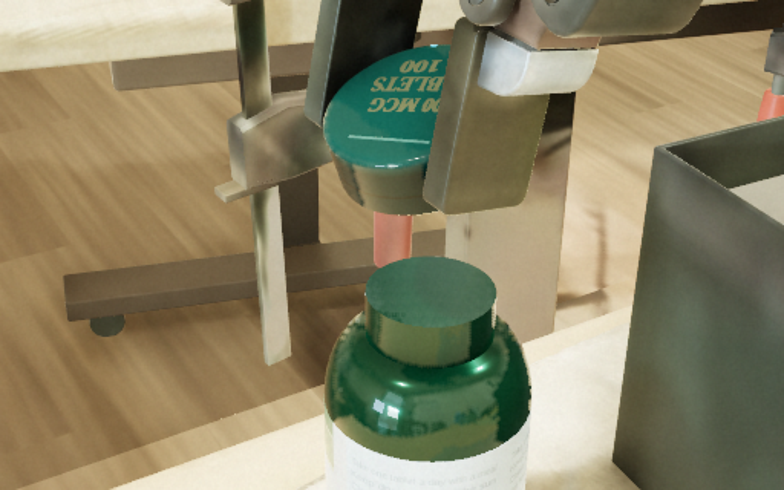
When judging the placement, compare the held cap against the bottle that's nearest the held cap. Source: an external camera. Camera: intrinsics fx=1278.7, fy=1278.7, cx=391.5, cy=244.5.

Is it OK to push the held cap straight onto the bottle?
Not yet. Tilt the held cap's rear end 15.7° right and 12.4° away from the camera, pivoting on its lower end. Shift the held cap 1 mm right and 8 mm away from the camera. Then push it straight on.

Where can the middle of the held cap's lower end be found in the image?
[430, 152]

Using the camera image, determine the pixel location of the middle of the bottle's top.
[430, 290]

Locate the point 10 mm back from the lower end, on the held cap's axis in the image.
[418, 115]

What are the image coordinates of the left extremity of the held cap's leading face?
[340, 169]

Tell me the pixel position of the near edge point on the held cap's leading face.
[434, 214]

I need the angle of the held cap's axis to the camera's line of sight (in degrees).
52.8°

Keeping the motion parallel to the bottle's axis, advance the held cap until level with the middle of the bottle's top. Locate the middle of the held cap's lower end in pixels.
[426, 309]

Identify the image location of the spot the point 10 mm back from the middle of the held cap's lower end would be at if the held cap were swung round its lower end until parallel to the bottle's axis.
[432, 108]
